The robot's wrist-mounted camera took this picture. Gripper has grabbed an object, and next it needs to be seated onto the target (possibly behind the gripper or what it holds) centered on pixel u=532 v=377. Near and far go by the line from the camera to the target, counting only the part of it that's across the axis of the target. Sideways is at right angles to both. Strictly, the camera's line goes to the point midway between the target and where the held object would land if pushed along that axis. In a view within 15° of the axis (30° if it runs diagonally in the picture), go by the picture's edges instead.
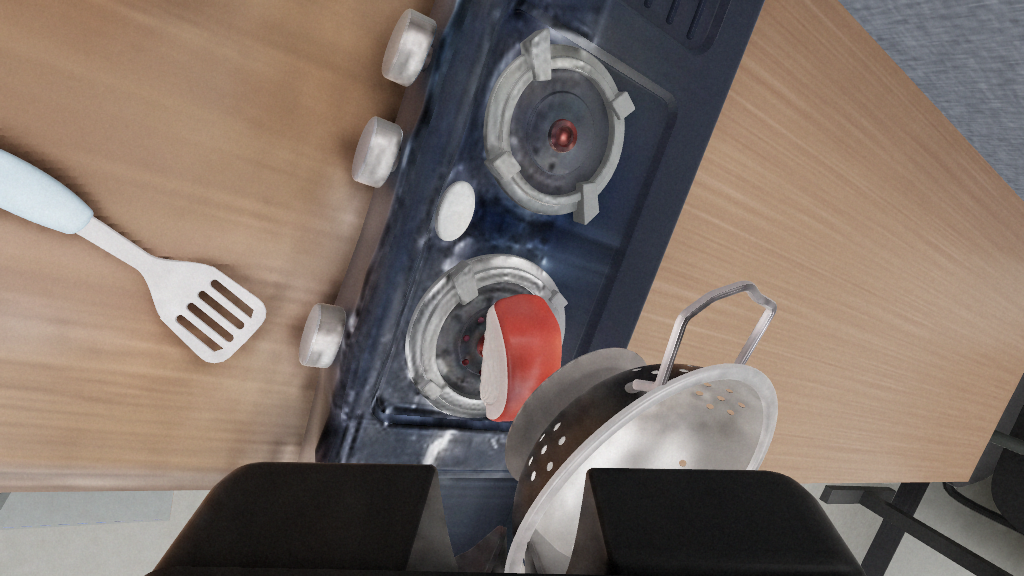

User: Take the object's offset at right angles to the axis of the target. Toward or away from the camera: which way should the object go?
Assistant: Away from the camera
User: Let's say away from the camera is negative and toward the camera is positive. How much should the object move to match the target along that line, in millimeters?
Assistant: -6 mm
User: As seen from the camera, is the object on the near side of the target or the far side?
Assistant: near
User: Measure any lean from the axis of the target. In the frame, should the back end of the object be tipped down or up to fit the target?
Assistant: up
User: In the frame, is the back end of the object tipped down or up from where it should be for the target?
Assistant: down
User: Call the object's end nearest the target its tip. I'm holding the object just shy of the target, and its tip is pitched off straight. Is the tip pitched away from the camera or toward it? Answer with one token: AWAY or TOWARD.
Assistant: TOWARD
